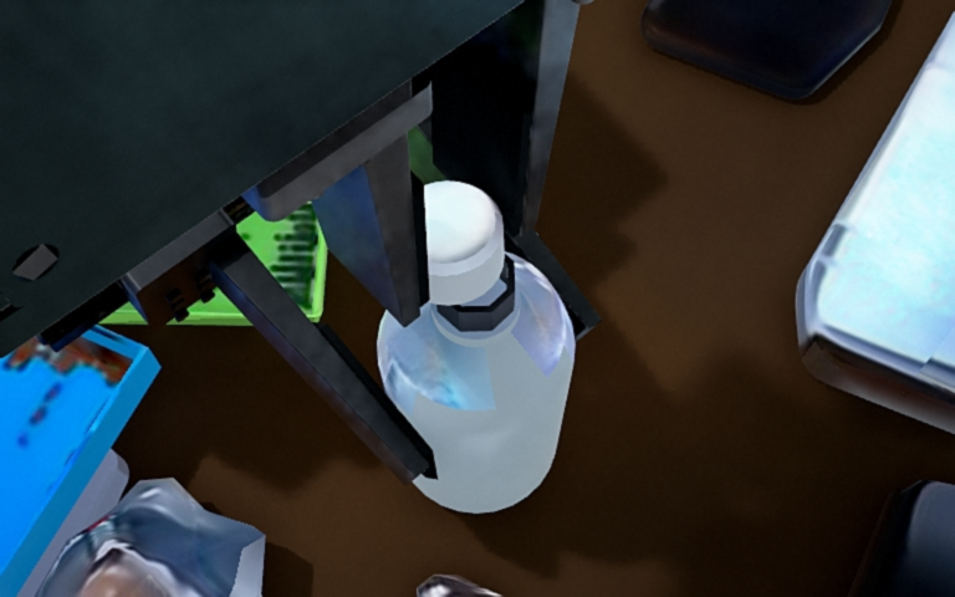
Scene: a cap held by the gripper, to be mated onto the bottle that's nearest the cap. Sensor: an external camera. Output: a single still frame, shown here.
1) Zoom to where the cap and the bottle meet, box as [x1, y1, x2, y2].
[370, 160, 610, 400]
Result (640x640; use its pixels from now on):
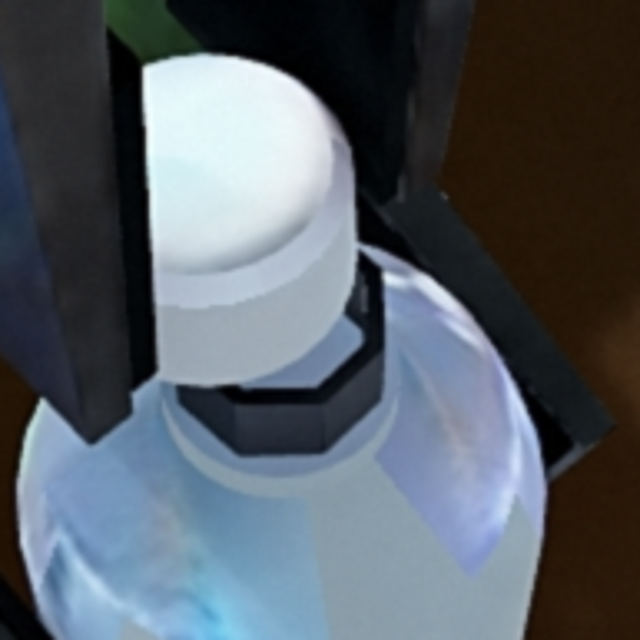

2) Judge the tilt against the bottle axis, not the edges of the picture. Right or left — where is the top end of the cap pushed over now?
It is pushed over to the left.

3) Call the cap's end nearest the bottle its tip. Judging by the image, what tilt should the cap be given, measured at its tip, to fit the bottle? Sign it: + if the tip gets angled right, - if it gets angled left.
-2.3°

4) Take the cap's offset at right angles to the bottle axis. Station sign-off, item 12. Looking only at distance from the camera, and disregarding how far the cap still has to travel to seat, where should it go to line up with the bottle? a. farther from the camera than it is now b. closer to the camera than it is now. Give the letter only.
b

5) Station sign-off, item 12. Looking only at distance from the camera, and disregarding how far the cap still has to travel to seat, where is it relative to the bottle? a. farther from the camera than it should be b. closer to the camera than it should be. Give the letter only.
a

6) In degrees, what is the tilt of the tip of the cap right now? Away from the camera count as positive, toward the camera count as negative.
-4.5°
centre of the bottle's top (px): (279, 309)
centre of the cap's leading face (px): (210, 260)
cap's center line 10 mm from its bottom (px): (202, 185)
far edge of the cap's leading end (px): (209, 140)
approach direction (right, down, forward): [0.00, 0.44, 0.90]
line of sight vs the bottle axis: 27.2°
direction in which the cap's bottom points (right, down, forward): [0.04, 0.51, 0.86]
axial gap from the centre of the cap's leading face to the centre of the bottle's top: 2.6 mm
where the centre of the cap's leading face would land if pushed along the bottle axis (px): (211, 276)
